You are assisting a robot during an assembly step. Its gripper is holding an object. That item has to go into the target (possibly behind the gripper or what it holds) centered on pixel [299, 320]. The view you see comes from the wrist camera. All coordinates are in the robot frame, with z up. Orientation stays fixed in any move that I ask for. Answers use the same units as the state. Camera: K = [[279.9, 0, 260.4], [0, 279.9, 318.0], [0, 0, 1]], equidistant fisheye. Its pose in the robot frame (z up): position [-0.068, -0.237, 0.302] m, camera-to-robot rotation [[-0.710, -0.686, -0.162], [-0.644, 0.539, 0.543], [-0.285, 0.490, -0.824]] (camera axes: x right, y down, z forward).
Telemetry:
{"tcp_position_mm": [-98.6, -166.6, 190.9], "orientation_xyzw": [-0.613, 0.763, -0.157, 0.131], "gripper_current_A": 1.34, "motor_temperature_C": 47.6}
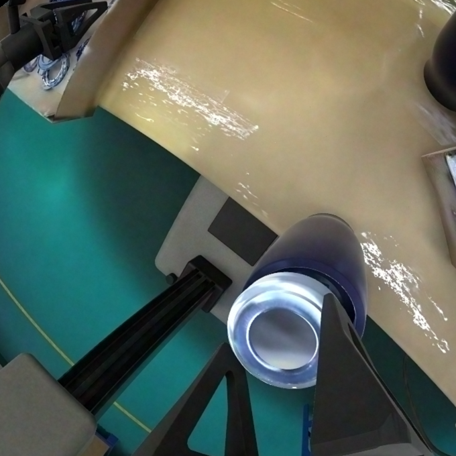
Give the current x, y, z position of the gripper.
[-98.6, -166.6, 190.9]
